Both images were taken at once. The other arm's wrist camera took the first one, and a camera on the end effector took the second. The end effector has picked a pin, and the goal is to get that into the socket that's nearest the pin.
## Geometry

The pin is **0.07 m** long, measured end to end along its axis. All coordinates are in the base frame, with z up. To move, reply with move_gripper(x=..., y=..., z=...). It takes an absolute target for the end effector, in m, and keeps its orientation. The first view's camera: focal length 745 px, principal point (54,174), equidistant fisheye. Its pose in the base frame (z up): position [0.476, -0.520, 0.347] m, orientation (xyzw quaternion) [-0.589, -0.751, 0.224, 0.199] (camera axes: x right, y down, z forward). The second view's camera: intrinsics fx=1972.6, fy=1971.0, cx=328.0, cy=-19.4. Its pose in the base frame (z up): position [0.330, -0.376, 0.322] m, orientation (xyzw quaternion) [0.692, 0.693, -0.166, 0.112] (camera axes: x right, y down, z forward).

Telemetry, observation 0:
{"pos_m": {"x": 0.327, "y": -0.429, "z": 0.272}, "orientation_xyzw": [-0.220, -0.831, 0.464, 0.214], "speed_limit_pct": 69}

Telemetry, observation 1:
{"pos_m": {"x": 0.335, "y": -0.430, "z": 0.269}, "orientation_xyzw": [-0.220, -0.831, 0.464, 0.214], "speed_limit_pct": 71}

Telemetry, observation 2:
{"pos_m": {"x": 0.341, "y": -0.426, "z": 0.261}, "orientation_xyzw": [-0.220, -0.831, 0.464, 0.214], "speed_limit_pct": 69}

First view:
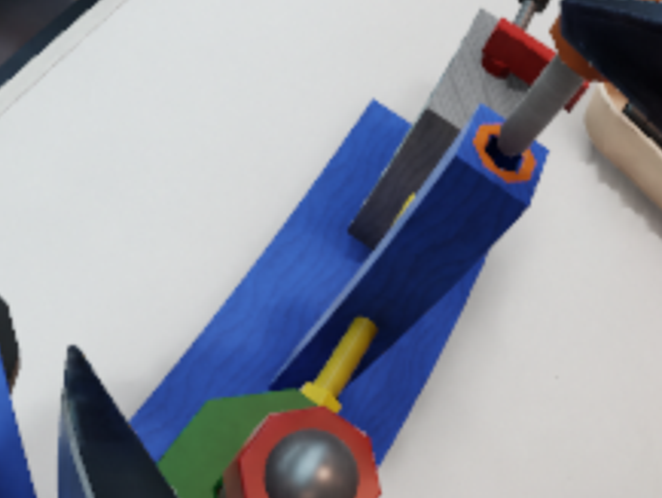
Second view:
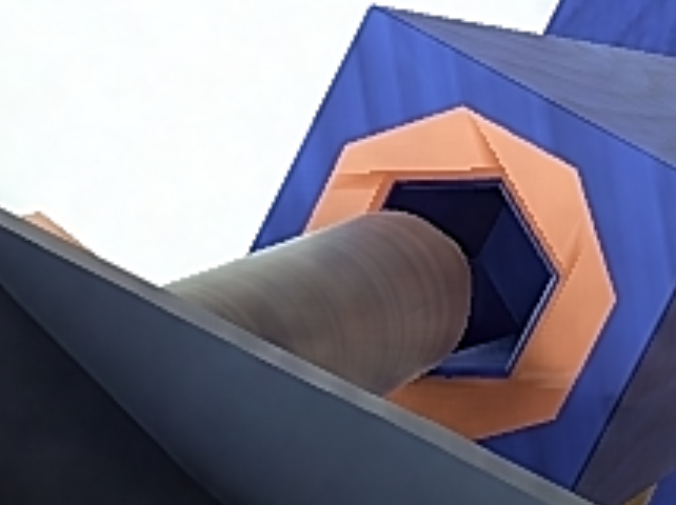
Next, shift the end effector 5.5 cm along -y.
move_gripper(x=0.341, y=-0.481, z=0.261)
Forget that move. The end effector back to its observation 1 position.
move_gripper(x=0.335, y=-0.430, z=0.269)
